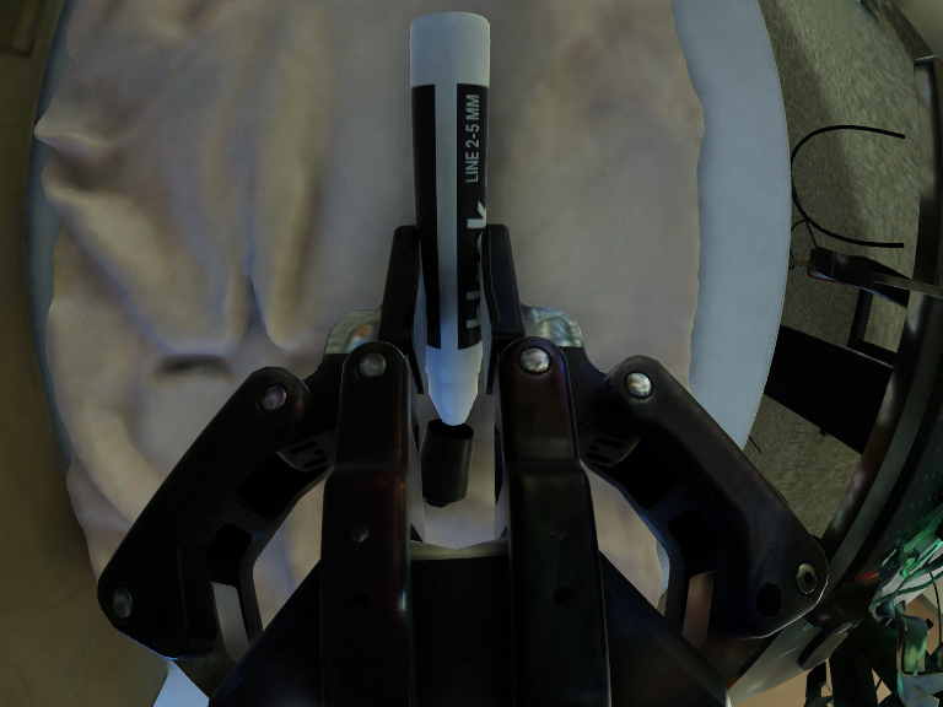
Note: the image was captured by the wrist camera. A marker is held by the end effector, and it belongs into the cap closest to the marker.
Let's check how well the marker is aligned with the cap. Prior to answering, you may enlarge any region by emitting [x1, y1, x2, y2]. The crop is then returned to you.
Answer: [330, 260, 570, 500]
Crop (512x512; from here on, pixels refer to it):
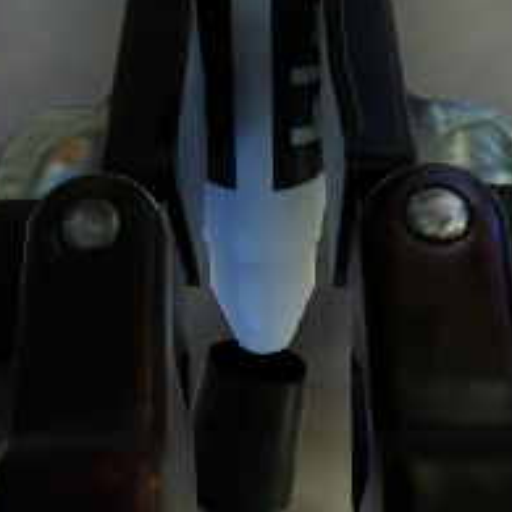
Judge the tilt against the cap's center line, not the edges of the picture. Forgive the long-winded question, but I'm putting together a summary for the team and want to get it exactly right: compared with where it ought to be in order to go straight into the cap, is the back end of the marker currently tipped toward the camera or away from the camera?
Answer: Toward
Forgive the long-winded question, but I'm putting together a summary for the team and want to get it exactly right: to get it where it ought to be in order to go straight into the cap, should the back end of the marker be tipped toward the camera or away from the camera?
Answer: Away
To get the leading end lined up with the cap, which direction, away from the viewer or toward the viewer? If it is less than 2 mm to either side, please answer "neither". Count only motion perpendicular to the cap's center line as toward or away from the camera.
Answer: away
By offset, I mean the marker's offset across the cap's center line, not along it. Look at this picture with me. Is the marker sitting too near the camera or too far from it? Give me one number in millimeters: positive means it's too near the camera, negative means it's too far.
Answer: +3 mm
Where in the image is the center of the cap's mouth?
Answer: [257, 361]
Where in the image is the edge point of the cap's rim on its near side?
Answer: [253, 383]
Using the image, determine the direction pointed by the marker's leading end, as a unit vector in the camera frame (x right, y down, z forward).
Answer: [-0.01, 0.87, 0.50]
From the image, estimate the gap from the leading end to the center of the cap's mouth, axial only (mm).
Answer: 6 mm
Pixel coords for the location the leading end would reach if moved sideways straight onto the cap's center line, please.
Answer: [263, 328]
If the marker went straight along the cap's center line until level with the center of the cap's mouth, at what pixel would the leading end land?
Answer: [257, 369]
